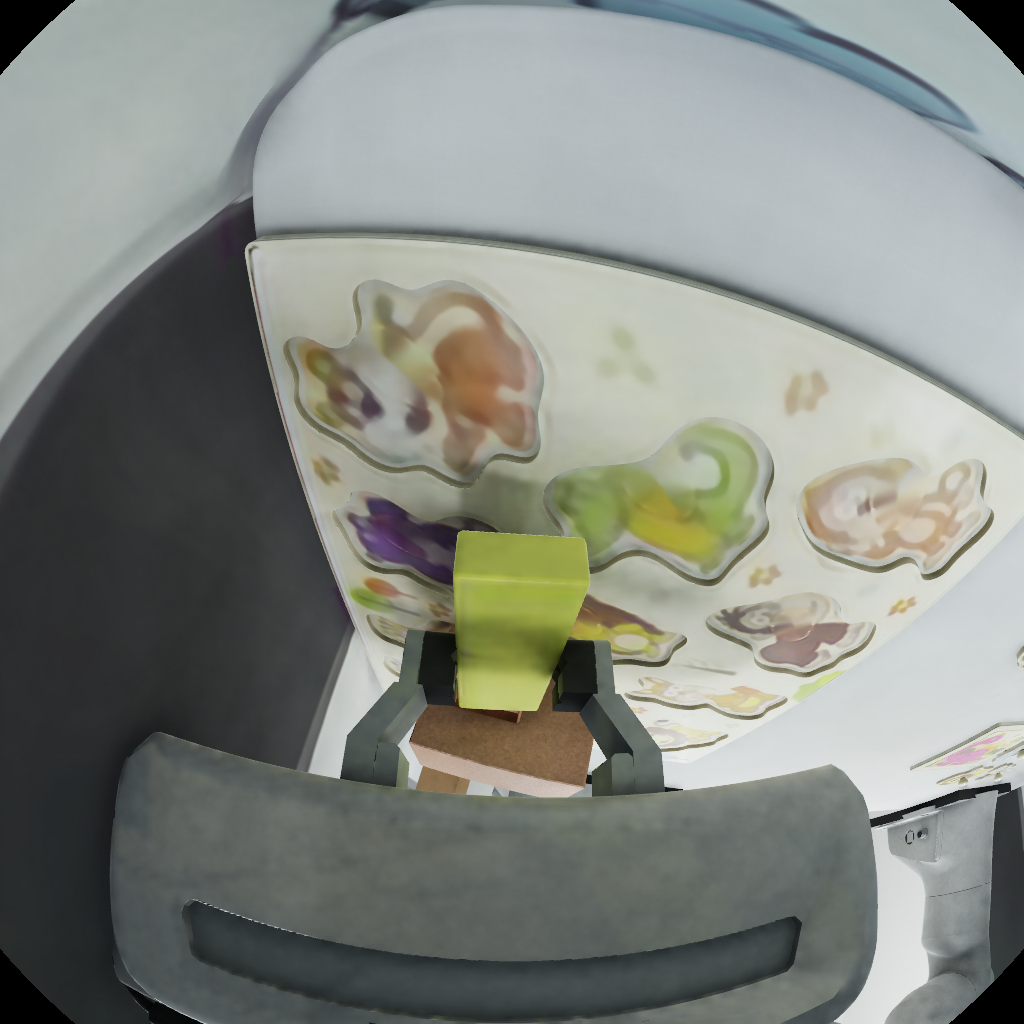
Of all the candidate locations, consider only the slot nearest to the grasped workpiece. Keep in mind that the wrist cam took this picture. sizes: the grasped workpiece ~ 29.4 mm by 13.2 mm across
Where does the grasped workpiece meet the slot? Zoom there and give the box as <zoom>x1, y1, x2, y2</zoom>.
<zoom>350, 530, 610, 790</zoom>
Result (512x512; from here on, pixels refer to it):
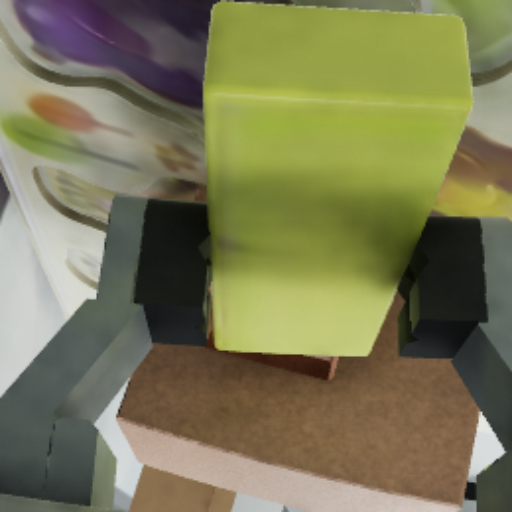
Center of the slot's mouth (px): (269, 332)
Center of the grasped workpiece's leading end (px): (292, 323)
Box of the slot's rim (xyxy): [188, 283, 347, 381]
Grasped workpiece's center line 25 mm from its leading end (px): (301, 274)
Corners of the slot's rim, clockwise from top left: (208, 283), (347, 321), (332, 381), (188, 342)
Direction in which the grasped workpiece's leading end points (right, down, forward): [-0.08, 0.67, 0.74]
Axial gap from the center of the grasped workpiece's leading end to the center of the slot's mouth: 1.3 cm
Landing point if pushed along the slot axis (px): (288, 343)
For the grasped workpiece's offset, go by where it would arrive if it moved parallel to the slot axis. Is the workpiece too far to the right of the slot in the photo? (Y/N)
Y
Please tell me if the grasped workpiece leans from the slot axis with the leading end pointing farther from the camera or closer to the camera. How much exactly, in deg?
1° closer
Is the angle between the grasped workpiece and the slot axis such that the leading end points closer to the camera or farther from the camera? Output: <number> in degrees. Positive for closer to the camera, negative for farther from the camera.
+1
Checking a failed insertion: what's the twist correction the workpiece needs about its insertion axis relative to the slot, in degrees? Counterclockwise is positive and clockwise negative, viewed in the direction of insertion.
-13°
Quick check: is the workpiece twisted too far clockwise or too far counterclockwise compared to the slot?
counterclockwise
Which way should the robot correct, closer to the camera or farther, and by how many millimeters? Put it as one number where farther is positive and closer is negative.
+2 mm
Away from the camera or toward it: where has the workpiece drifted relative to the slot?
Toward it
